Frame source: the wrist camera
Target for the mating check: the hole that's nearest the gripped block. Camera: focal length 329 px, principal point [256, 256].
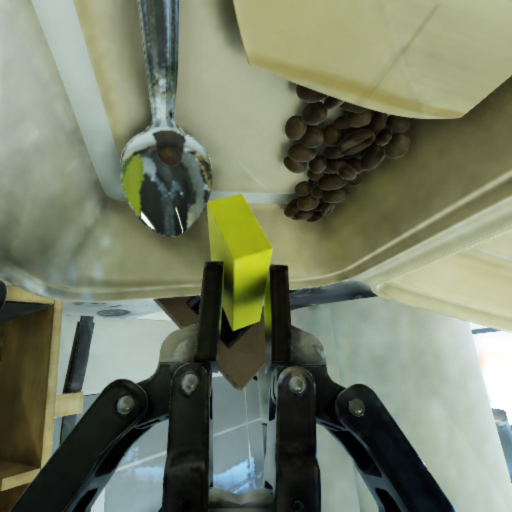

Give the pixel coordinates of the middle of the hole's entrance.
[220, 313]
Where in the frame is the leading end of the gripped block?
[235, 301]
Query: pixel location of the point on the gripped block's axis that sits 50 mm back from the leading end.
[238, 238]
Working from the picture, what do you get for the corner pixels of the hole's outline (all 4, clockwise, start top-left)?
[188, 303], [212, 282], [251, 323], [228, 346]
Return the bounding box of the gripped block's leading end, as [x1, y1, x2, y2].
[212, 274, 260, 331]
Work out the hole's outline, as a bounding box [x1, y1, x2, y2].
[188, 282, 251, 346]
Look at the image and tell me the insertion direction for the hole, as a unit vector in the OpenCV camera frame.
[-0.19, 0.32, 0.93]
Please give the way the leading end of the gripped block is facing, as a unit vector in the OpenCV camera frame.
[-0.07, 0.58, 0.81]
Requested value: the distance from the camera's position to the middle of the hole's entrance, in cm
19.4 cm
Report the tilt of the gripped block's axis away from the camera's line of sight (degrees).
28°
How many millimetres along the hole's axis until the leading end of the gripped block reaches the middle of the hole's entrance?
Hard to tell when looking along the axis: about 19 to 40 mm. A side view would settle it.
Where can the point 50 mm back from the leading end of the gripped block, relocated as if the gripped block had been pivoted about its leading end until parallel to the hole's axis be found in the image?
[254, 275]
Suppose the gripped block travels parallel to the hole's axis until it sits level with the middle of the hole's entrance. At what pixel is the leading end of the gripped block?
[228, 311]
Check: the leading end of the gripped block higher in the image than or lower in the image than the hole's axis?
higher
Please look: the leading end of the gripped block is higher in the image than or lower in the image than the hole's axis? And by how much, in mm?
higher, 1.5 mm
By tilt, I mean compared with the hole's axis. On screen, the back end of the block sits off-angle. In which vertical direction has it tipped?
Up
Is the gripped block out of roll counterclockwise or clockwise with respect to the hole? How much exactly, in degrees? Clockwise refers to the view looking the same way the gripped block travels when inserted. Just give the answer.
clockwise, 24°
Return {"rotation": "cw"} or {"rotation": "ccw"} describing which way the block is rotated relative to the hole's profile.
{"rotation": "cw"}
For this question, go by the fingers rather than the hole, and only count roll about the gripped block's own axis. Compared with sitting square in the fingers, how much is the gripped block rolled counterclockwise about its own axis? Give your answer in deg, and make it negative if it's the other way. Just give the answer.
23
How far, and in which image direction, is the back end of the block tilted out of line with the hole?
7° to the left
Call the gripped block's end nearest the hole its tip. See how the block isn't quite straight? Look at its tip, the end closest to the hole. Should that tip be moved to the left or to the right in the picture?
Left
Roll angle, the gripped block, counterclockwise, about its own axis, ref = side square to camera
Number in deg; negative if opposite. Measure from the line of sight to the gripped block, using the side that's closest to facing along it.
23
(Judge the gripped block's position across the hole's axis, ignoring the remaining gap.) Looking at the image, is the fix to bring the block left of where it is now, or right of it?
The fix is to bring it left.
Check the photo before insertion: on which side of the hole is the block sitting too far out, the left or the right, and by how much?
The right, 5.1 mm
